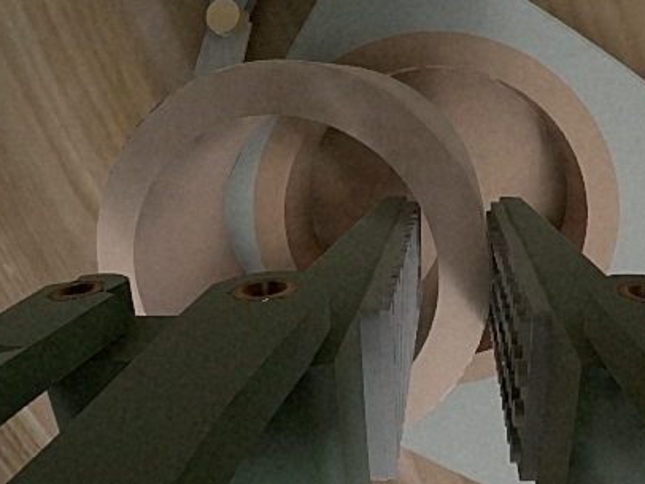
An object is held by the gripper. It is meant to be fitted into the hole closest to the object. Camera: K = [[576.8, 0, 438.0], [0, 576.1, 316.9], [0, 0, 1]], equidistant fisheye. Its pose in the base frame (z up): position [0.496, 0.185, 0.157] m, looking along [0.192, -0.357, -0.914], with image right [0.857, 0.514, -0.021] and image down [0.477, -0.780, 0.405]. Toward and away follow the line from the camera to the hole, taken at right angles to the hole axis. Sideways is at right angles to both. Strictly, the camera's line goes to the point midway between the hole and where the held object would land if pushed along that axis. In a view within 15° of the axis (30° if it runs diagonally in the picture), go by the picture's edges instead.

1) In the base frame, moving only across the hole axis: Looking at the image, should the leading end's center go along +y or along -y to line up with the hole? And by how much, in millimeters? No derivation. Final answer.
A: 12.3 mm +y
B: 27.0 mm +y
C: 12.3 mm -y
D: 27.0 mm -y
A
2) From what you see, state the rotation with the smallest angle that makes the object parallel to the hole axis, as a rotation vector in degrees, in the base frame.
[0, 1, 0]
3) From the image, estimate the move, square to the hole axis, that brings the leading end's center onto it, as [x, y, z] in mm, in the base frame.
[24.6, 12.3, 0.0]
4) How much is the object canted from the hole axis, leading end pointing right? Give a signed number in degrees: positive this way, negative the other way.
1
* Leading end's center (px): (330, 215)
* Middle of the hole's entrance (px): (434, 221)
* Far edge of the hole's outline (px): (373, 345)
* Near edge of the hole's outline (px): (505, 82)
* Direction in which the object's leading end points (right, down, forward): [0.03, -0.40, 0.92]
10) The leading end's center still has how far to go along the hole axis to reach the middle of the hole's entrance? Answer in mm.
Can't tell exactly from nearly end-on: roughly 0 to 7 mm. A side view would settle it.
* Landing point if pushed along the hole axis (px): (331, 214)
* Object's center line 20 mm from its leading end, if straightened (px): (313, 236)
